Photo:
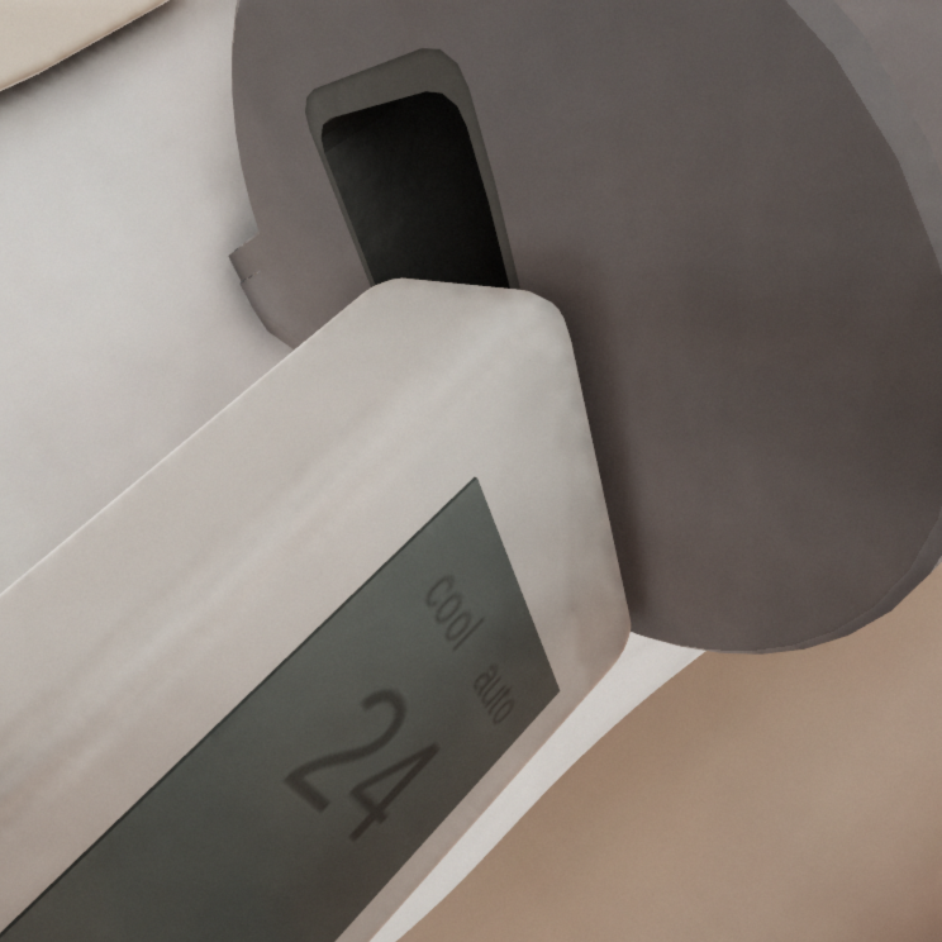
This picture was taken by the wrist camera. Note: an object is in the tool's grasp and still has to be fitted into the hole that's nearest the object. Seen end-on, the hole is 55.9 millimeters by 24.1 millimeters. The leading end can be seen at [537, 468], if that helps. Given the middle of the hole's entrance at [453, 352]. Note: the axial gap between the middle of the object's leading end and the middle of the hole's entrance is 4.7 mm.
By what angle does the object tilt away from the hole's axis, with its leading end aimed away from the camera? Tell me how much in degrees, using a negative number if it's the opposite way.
1
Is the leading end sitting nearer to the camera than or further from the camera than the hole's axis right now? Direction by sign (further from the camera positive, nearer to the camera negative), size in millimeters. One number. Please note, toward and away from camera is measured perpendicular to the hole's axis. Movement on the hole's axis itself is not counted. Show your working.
Leading end at [537, 468], hole at [453, 352]
Gap along the axis ≈ 4.7 mm
Pushed straight in, it lands at [568, 443]
Its miss has a component of 28.1 px nearer to the camera
Scale that way ≈ 4.69 px/mm
Offset = 28.1 / 4.69 = 6.0 mm
Final answer: -6.0
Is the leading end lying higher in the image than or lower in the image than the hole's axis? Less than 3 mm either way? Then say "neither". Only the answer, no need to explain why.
lower
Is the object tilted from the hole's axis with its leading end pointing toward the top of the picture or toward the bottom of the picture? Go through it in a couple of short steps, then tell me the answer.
Leading end at [537, 468]
50 mm back along its center line: [178, 822]
If it were straight, that would be at [153, 785]
The difference has a component of 43.2 px toward the bottom of the picture
At about 11.12 px/mm, that's 43.2 / 11.12 = 3.9 mm
Its tail end leans asin(3.9 / 50) = 4° that way, so its leading end points toward the top of the picture
Final answer: up
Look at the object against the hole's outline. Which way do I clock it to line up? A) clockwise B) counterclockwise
B
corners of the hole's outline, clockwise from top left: [312, 123], [459, 82], [574, 548], [451, 482]
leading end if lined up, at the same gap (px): [424, 374]
